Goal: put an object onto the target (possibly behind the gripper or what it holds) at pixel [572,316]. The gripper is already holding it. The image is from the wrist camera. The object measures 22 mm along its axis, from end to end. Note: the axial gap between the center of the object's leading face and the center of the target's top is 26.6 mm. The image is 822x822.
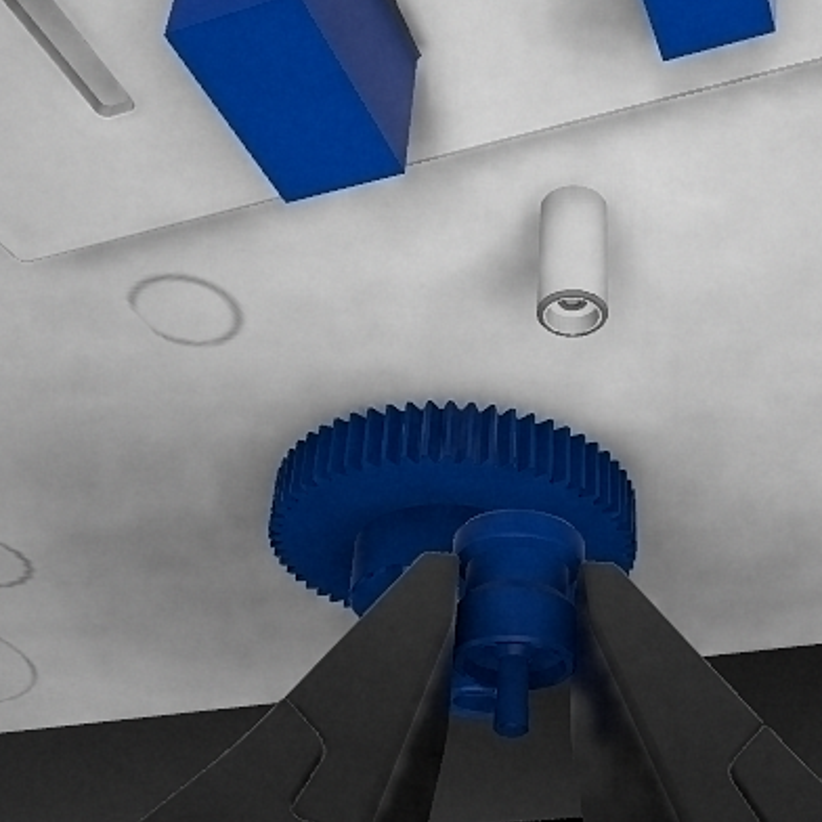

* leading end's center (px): (519, 540)
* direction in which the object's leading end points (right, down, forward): [0.04, -0.84, 0.54]
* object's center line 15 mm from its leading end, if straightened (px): (514, 667)
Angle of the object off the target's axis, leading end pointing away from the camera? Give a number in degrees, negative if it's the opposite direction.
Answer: 1
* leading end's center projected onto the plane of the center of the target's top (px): (525, 349)
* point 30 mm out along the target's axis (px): (569, 541)
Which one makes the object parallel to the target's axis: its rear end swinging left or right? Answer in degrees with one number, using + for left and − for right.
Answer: 0
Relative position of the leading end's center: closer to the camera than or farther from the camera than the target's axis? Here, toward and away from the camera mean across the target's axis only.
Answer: farther
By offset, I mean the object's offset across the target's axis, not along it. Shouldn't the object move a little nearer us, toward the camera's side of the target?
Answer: Yes
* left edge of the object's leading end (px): (453, 539)
